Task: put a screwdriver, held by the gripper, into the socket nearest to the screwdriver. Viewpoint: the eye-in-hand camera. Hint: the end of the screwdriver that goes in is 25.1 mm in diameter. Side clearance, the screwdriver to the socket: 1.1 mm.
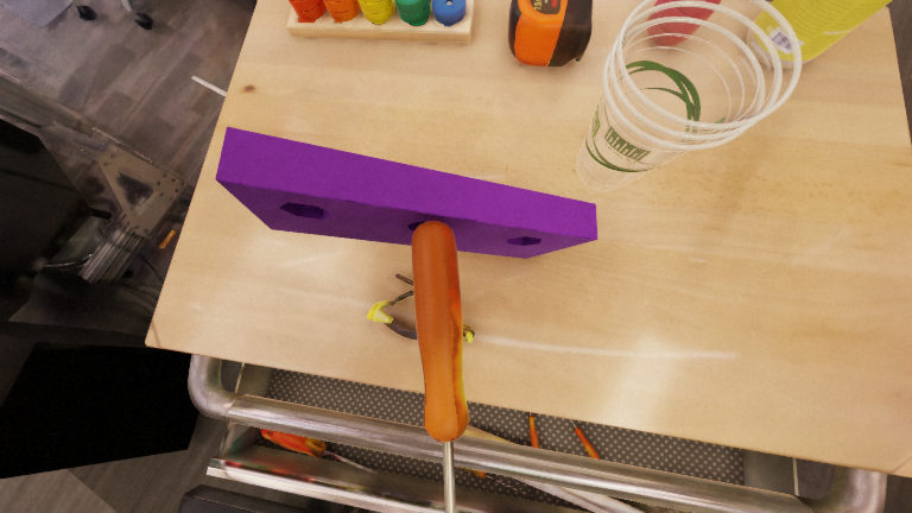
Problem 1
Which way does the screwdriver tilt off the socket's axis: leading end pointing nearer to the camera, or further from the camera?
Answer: further
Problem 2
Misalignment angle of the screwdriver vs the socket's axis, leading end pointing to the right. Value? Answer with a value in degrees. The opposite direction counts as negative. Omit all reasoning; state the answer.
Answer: -6.3
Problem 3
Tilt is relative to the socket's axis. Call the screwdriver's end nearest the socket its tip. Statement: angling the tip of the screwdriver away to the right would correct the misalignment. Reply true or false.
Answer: true
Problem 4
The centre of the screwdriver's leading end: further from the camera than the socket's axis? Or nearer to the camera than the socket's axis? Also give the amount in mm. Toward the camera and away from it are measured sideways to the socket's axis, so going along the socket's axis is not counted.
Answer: Unclear from this view: probably between 22.0 mm nearer and 10.0 mm nearer. I'd look again from closer, or from another side.
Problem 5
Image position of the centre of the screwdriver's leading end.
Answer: (432, 222)
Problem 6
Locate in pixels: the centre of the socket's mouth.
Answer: (429, 228)
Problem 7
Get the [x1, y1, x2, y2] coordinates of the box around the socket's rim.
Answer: [407, 221, 450, 234]
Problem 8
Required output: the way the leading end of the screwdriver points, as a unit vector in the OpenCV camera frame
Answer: [-0.07, -0.98, 0.21]
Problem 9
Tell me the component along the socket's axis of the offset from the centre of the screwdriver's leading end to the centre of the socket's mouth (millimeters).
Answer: 1.9
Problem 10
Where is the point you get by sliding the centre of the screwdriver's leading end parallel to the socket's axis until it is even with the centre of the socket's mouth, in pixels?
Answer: (432, 219)
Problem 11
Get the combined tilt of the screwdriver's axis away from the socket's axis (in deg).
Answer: 6.7
